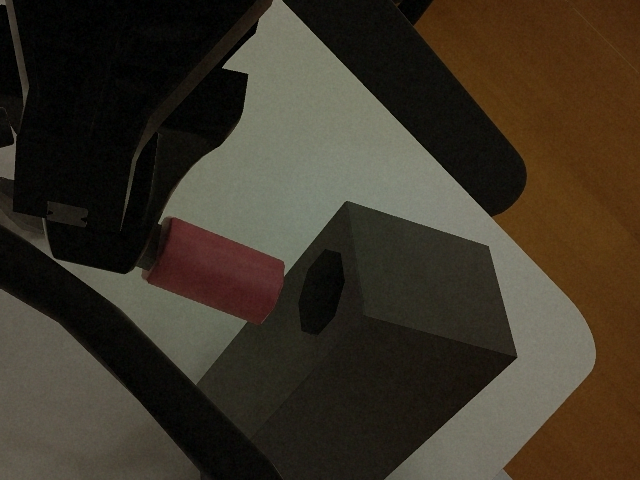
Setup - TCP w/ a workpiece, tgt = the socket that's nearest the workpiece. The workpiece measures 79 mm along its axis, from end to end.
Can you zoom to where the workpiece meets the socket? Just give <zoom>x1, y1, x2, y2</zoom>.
<zoom>50, 150, 380, 480</zoom>
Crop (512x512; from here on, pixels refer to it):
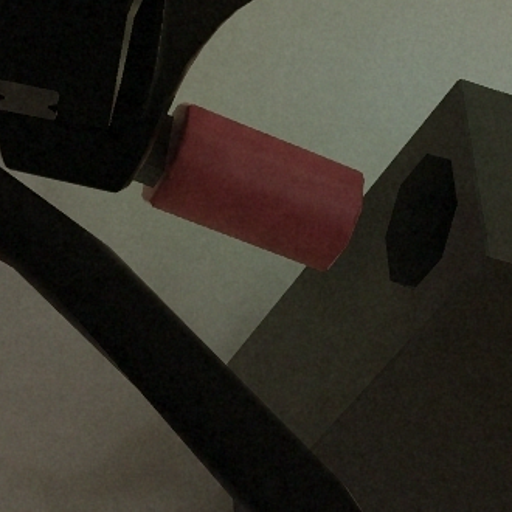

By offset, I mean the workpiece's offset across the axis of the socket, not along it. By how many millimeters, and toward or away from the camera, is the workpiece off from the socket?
6 mm away from the camera.

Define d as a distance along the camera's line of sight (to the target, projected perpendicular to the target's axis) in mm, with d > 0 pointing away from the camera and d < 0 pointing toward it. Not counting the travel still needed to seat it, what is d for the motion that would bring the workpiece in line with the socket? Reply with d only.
-6

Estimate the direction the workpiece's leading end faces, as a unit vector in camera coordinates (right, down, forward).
[0.87, 0.36, 0.33]

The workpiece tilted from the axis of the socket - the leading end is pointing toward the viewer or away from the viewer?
Toward

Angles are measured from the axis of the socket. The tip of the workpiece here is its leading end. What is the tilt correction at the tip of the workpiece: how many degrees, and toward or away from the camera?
6.6° away from the camera

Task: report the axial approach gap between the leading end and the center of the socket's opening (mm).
12 mm

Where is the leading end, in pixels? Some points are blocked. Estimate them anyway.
(341, 221)

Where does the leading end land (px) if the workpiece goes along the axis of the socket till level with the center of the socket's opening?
(399, 237)

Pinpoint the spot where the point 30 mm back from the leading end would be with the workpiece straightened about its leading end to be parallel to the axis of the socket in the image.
(188, 179)

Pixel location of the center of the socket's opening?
(420, 220)

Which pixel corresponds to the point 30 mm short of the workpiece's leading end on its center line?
(188, 161)

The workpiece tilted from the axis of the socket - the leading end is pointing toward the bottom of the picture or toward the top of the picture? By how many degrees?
Down, 5.7°

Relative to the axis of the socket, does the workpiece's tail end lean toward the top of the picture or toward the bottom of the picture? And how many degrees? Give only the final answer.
Up, 5.7°
